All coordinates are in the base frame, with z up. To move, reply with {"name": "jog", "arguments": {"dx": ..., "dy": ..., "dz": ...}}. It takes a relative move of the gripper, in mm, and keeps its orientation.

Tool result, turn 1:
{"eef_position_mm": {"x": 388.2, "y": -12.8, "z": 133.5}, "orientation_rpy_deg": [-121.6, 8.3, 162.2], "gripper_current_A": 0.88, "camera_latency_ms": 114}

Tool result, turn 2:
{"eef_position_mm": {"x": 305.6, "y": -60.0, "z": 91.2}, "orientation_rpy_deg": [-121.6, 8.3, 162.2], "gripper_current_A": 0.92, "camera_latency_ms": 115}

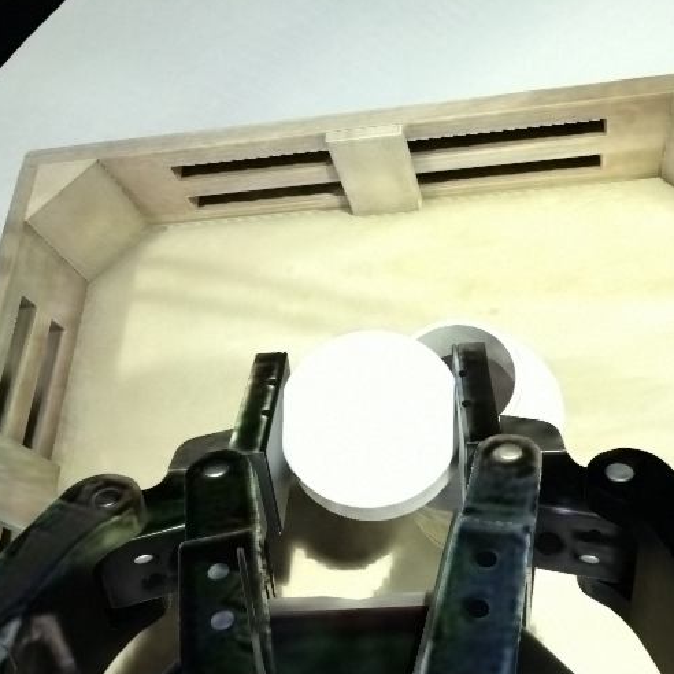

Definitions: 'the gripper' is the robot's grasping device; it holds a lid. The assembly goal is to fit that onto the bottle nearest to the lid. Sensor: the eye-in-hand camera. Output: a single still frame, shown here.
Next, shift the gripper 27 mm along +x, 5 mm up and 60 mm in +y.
{"name": "jog", "arguments": {"dx": 27.0, "dy": 60.0, "dz": 5.0}}
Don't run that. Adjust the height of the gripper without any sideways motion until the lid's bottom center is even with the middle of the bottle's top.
{"name": "jog", "arguments": {"dx": 0.0, "dy": 0.0, "dz": -22.2}}
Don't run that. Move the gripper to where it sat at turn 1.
{"name": "jog", "arguments": {"dx": 82.6, "dy": 47.2, "dz": 42.3}}
